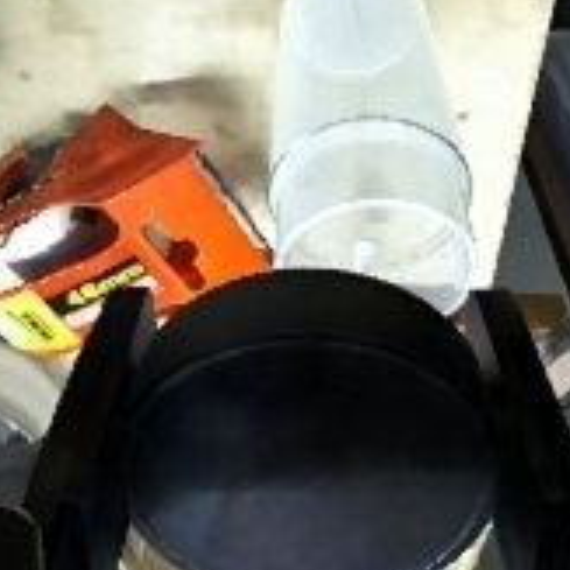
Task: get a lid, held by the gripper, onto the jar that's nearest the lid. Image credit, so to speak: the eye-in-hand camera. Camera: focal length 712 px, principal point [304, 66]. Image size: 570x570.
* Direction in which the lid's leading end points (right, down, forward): [0.01, -0.38, 0.92]
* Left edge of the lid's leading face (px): [134, 414]

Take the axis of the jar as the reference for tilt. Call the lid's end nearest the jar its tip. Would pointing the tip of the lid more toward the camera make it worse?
No

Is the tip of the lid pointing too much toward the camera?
No
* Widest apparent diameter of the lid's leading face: 353 px
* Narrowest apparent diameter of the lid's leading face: 261 px
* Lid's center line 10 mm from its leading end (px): [308, 471]

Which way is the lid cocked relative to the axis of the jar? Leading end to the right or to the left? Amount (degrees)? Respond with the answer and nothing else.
Left, 1°
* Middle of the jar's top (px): [375, 273]
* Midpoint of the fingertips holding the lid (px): [308, 323]
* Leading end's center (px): [308, 409]

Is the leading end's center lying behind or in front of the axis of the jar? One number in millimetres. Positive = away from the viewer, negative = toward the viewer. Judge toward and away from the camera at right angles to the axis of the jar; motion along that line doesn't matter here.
-15.2
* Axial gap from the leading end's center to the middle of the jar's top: 36.9 mm
